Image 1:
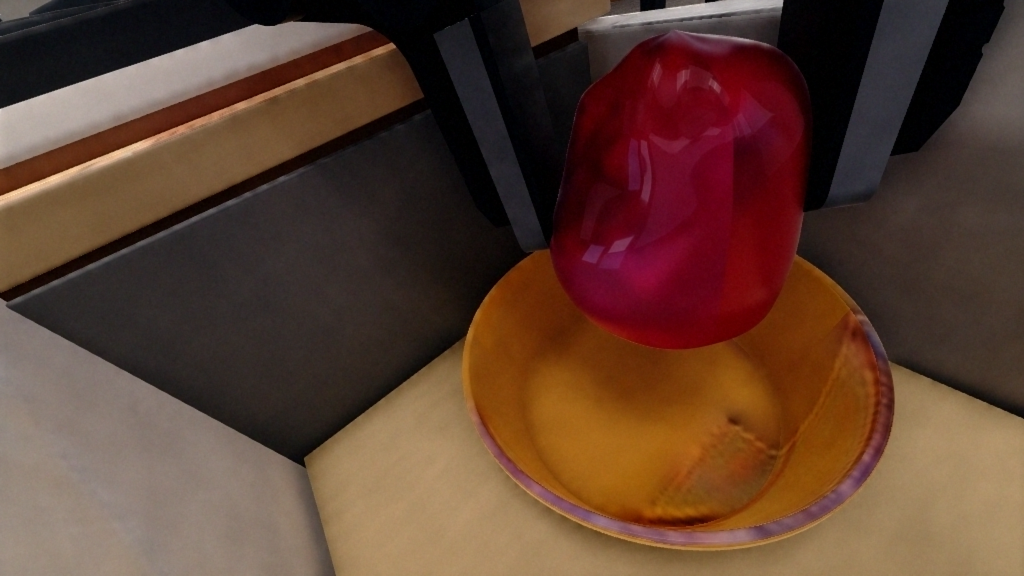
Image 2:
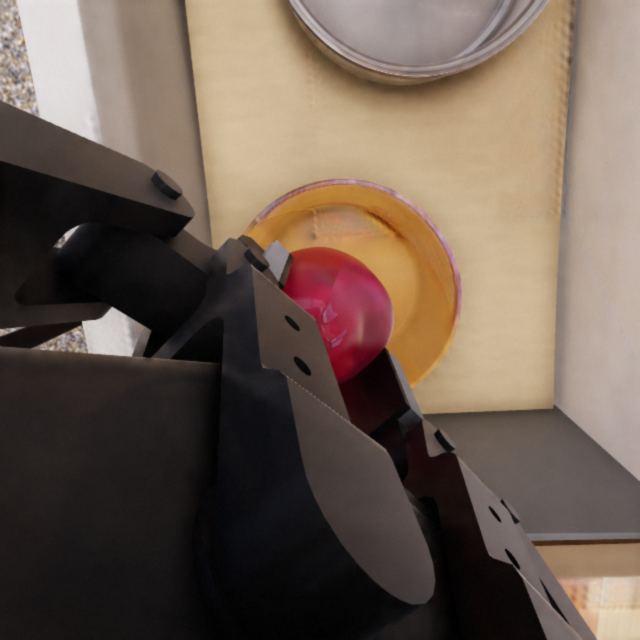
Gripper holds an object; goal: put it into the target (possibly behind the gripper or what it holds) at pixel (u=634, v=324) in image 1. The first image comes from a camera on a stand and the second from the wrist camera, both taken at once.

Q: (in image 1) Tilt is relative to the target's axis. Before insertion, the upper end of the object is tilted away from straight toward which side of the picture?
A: Right
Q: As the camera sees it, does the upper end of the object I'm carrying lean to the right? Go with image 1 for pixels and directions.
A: Yes
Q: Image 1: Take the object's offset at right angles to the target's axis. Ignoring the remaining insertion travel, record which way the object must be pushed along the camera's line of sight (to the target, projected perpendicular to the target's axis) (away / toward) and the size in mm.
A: Toward, 6.5 mm
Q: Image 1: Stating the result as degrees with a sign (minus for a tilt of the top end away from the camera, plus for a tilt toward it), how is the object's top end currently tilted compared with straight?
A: -4°
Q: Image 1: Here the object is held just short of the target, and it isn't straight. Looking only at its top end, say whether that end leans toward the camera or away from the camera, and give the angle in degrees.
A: Away from the camera, 4°
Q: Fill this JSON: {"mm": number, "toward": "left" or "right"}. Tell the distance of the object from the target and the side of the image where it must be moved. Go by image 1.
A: {"mm": 4.7, "toward": "left"}
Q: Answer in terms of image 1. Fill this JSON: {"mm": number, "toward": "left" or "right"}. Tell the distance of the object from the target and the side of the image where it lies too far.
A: {"mm": 4.7, "toward": "right"}
